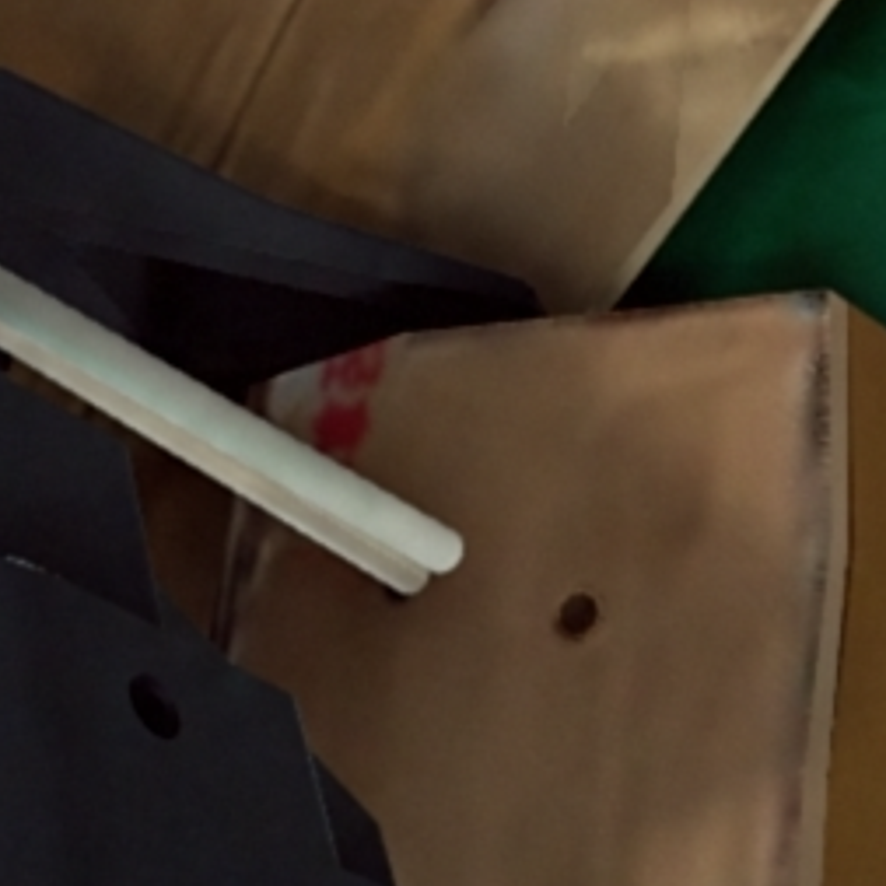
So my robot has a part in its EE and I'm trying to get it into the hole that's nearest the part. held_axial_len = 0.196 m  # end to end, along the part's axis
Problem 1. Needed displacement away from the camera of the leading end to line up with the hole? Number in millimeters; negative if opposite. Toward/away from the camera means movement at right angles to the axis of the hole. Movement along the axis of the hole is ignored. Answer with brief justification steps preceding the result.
Leading end at (448, 553), hole at (578, 613)
Gap along the axis ≈ 11.2 mm
Pushed straight in, it lands at (511, 585)
Its miss has a component of 72.7 px away from the camera
Scale that way ≈ 8.07 px/mm
Offset = 72.7 / 8.07 = 9.0 mm
So: -9.0

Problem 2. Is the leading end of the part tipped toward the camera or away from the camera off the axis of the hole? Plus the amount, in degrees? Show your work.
If it were straight, the part would be seen about 40° from end-on
It's seen about 43° from end-on
Its tail end leans 43 - 40 = 3° away from the camera, so its leading end points toward the camera
So: toward, 3 degrees

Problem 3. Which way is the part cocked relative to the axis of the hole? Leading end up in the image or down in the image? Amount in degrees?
down, 2 degrees

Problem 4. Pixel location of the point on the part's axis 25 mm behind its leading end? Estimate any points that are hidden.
(290, 463)

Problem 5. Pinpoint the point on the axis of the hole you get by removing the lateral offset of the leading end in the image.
(514, 581)
